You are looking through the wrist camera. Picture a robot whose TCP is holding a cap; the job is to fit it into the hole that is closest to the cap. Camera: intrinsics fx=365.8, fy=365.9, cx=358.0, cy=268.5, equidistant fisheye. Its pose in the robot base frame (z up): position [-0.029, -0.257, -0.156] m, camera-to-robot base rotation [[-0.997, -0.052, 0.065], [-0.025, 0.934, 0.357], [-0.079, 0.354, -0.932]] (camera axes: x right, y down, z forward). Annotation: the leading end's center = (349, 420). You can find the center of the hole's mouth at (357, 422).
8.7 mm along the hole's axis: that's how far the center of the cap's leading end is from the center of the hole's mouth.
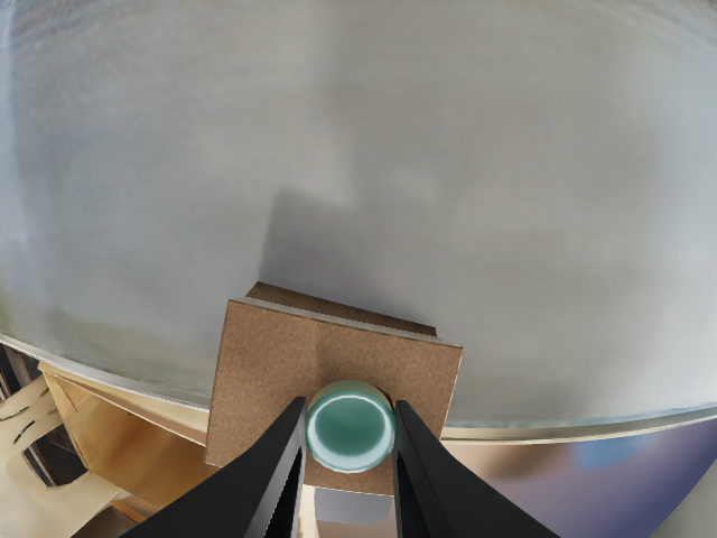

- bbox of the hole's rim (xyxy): [314, 382, 398, 459]
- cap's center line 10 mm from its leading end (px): (350, 431)
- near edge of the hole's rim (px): (345, 384)
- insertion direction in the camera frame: [-0.12, 0.04, 0.99]
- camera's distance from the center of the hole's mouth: 13.2 cm
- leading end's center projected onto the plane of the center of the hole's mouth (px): (347, 411)
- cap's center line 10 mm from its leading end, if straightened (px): (353, 431)
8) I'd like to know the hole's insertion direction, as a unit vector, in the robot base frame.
[0.18, 0.40, -0.90]
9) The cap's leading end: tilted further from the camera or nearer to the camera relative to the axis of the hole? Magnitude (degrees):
further, 1 degree
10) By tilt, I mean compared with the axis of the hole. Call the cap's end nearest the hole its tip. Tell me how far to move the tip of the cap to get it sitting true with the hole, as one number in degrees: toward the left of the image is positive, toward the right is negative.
5°
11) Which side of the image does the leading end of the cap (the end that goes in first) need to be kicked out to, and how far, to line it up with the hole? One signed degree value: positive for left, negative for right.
5°
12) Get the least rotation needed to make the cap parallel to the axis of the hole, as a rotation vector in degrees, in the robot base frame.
[0, -5, -2]
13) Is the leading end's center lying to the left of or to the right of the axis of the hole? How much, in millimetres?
left, 2 mm
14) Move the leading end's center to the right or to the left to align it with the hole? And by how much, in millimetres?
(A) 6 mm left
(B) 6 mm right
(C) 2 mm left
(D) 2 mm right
D
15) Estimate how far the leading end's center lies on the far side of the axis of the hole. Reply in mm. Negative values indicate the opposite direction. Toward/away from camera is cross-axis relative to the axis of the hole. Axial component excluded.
-5
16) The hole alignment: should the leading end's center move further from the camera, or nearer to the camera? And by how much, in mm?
further, 5 mm
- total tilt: 5 degrees
